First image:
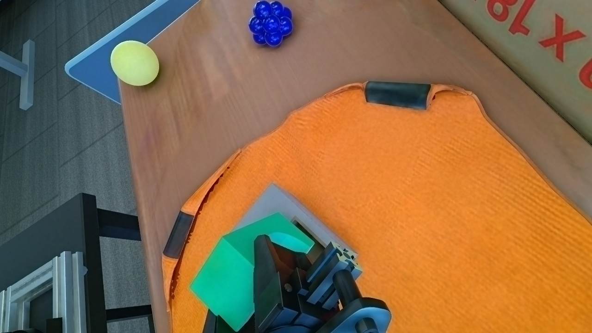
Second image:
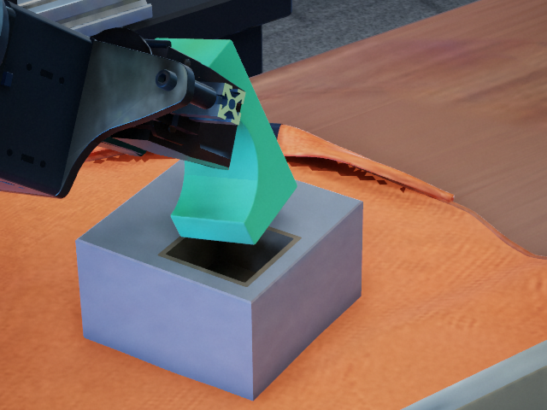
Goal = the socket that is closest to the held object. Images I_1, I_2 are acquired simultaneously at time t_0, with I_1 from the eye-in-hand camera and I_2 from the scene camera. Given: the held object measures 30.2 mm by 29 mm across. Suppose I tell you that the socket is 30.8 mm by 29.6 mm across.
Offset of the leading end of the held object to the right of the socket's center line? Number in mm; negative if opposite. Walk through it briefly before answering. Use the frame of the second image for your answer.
Leading end at (239, 212), socket at (230, 246)
Gap along the axis ≈ 10.0 mm
Pushed straight in, it lands at (240, 237)
Its miss has a component of 10.5 px right
Scale that way ≈ 3.06 px/mm
Offset = 10.5 / 3.06 = 3.4 mm
Final answer: 3.4
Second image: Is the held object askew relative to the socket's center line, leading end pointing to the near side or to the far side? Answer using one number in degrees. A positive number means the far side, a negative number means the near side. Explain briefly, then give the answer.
Leading end at (239, 212)
10 mm back along its center line: (228, 189)
If it were straight, that would be at (239, 186)
The difference has a component of 1.0 px to the near side
At about 1.64 px/mm, that's 1.0 / 1.64 = 0.6 mm
Its back end leans asin(0.6 / 10) = 3° that way, so its leading end points to the far side
Final answer: 3
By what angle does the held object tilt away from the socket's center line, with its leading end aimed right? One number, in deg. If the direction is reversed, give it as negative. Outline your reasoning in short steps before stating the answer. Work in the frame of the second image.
Leading end at (239, 212)
10 mm back along its center line: (228, 189)
If it were straight, that would be at (239, 186)
The difference has a component of 10.6 px left
At about 3.11 px/mm, that's 10.6 / 3.11 = 3.4 mm
Its back end leans asin(3.4 / 10) = 20° that way, so its leading end points right
Final answer: 20
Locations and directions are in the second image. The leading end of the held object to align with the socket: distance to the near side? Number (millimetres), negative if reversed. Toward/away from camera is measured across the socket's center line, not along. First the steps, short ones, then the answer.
The second image: leading end at (239, 212), socket at (230, 246)
The first image: leading end at (282, 245), socket at (295, 253)
Let g be the gap along the axis, d the offset away from the second image's camera, and s the offset to the right in the second image
s ≈ 3.4 mm
In the second image it looks 11.0 mm out along the axis: 0.83 g + 0.56 d = 11.0
In the first image it looks 8.2 mm out along the axis: 0.38 g + 0.93 d = 8.2
Solving: g = 10.1 mm, d = 4.7 mm
Final answer: 4.7
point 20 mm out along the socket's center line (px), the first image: (282, 251)
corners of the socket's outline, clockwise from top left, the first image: (295, 219), (328, 250), (295, 290), (264, 255)
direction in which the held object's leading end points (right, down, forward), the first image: [0.34, -0.03, 0.94]
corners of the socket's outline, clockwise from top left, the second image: (165, 254), (216, 212), (294, 238), (244, 282)
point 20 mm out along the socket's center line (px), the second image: (228, 194)
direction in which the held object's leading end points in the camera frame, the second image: [0.35, 0.75, 0.56]
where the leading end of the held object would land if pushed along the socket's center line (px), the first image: (289, 246)
